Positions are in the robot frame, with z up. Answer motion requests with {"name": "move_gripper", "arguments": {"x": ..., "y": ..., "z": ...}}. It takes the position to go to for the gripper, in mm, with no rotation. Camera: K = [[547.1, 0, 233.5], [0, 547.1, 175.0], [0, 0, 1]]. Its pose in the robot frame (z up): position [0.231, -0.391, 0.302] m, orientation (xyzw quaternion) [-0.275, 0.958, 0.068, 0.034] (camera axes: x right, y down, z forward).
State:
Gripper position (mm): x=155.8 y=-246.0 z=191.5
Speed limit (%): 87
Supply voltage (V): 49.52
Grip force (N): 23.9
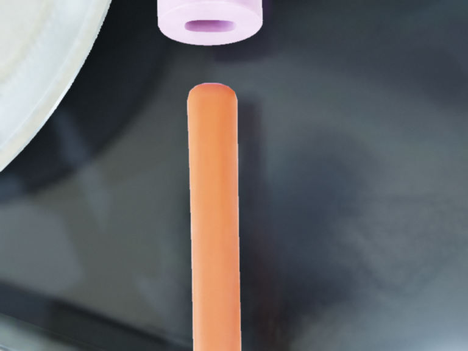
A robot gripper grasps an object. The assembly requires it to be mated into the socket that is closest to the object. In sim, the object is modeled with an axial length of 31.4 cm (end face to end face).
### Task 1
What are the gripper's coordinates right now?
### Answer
x=155.8 y=-246.0 z=191.5
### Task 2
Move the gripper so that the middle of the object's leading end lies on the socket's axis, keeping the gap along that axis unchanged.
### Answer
{"name": "move_gripper", "arguments": {"x": 155.6, "y": -246.2, "z": 191.6}}
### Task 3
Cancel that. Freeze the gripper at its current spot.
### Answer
{"name": "move_gripper", "arguments": {"x": 155.8, "y": -246.0, "z": 191.5}}
